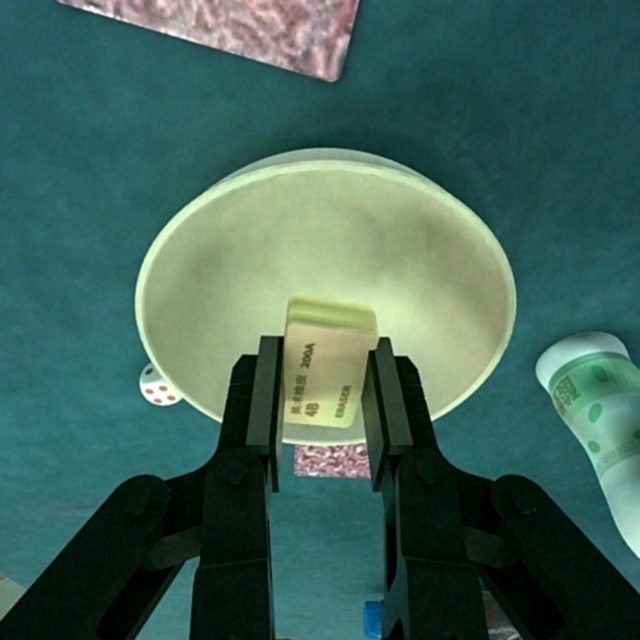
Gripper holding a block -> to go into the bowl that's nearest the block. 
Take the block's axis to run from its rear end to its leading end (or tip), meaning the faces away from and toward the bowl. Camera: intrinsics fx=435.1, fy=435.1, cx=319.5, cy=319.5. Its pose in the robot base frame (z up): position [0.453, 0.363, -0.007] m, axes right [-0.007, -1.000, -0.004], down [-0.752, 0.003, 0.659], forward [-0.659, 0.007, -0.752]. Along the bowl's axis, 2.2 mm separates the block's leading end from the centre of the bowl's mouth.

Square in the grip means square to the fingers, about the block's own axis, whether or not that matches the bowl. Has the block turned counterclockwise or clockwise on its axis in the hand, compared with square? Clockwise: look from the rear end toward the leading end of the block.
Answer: Clockwise

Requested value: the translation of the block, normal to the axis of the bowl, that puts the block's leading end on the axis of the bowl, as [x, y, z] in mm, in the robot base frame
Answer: [1.4, -0.8, 0.0]

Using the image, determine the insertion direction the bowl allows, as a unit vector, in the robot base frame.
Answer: [0.00, 0.00, -1.00]

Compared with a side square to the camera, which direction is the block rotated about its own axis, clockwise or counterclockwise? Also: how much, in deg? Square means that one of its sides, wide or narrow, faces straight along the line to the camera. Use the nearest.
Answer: 9 degrees clockwise

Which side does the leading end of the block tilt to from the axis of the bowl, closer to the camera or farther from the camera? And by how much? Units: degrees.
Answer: 1 degree farther

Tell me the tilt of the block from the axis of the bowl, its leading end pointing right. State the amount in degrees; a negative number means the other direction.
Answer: -1

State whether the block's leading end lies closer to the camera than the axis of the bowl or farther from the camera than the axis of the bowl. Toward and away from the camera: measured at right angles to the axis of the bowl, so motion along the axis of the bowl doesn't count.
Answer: Farther

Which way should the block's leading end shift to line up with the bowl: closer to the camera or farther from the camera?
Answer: Closer

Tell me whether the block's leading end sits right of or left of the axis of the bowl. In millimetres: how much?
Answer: 0.8 mm left

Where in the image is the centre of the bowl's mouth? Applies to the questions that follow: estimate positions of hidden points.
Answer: [325, 343]

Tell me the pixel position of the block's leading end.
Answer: [322, 351]

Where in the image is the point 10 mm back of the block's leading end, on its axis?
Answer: [322, 375]

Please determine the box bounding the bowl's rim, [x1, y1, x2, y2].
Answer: [143, 174, 507, 442]

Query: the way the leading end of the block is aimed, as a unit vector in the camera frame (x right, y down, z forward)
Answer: [-0.01, -0.64, 0.77]

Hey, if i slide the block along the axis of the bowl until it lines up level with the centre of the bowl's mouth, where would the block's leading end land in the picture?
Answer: [322, 346]

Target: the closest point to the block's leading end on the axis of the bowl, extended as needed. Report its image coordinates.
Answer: [325, 348]

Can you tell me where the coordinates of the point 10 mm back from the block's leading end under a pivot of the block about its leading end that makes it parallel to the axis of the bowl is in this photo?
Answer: [322, 375]
